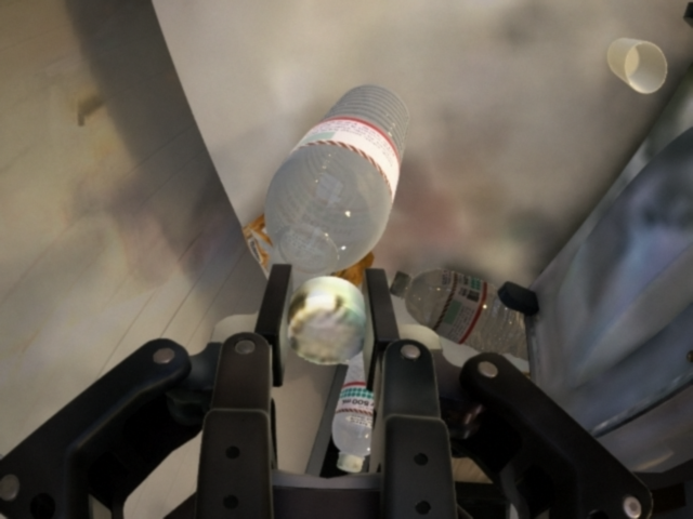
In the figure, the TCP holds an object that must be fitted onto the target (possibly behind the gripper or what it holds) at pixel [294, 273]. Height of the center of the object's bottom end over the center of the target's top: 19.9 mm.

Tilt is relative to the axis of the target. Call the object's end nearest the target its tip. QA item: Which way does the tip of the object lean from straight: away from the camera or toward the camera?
The tip leans 23° away from the camera.

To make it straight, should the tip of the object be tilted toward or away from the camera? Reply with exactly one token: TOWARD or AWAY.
TOWARD

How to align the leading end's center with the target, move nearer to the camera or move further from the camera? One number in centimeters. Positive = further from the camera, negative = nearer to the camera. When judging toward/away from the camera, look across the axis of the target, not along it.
+1.19

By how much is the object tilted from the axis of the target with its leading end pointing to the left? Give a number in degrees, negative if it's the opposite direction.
+7

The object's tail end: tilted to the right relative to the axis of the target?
yes

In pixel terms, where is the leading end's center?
(327, 311)

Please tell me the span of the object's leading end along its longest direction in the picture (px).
78 px

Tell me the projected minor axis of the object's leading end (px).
66 px

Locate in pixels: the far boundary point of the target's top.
(288, 290)

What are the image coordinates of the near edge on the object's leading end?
(340, 278)

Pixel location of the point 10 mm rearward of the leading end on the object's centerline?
(326, 327)

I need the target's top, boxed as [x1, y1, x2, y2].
[267, 250, 322, 293]

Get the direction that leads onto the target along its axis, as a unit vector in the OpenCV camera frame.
[0.23, -0.66, 0.71]

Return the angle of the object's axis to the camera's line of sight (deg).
32°

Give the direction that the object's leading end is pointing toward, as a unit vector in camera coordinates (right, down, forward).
[-0.03, -0.40, 0.91]

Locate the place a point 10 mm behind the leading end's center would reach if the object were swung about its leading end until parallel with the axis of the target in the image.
(319, 334)

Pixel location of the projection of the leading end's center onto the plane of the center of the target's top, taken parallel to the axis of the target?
(341, 271)
